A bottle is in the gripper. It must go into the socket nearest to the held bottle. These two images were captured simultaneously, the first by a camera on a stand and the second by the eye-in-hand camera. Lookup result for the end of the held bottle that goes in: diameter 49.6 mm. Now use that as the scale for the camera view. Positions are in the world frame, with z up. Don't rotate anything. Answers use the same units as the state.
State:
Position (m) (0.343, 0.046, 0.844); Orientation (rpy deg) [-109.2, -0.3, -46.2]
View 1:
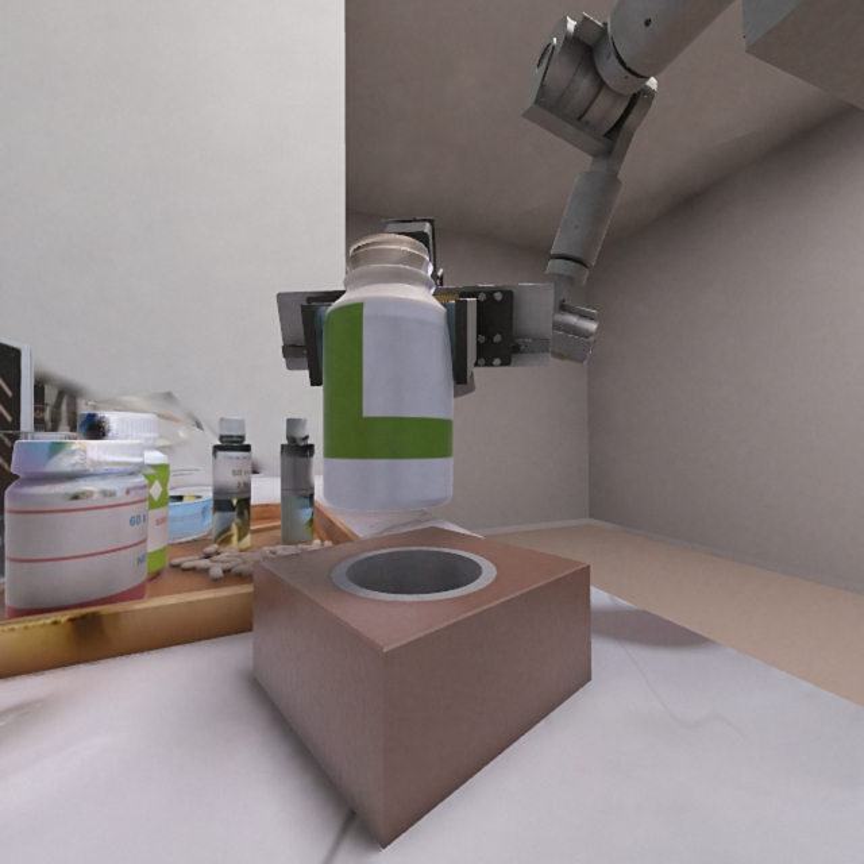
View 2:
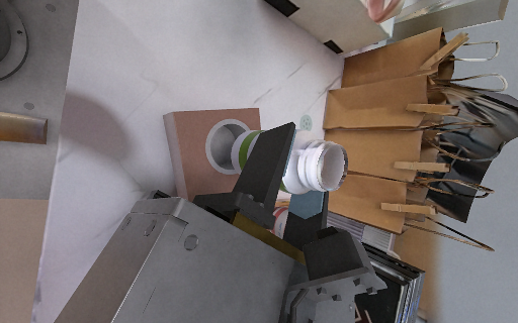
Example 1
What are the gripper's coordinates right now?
(0.343, 0.046, 0.844)
